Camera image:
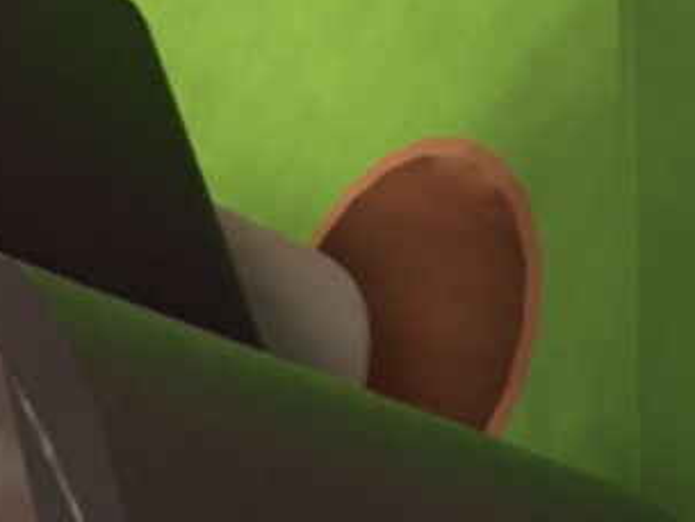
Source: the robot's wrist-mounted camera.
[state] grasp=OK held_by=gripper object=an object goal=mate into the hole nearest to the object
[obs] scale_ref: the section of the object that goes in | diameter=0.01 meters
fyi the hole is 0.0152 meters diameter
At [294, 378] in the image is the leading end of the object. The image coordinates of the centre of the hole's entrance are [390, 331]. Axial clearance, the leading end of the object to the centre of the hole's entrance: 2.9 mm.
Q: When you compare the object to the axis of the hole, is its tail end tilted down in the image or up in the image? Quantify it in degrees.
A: 1° up
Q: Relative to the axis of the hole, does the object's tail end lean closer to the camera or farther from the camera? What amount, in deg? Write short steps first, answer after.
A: If it were straight, the object would be seen about 59° from end-on
It's seen about 57° from end-on
Its tail end leans 59 - 57 = 2° closer to the camera, so its leading end points farther from the camera
Answer: 2° closer
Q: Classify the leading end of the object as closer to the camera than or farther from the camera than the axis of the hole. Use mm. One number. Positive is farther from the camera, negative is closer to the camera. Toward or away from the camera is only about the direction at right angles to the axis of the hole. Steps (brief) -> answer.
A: Leading end at [294, 378], hole at [390, 331]
Gap along the axis ≈ 2.9 mm
Pushed straight in, it lands at [354, 404]
Its miss has a component of 9.1 px farther from the camera
Scale that way ≈ 14.76 px/mm
Offset = 9.1 / 14.76 = 0.6 mm
Answer: 0.6
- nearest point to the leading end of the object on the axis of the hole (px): [329, 305]
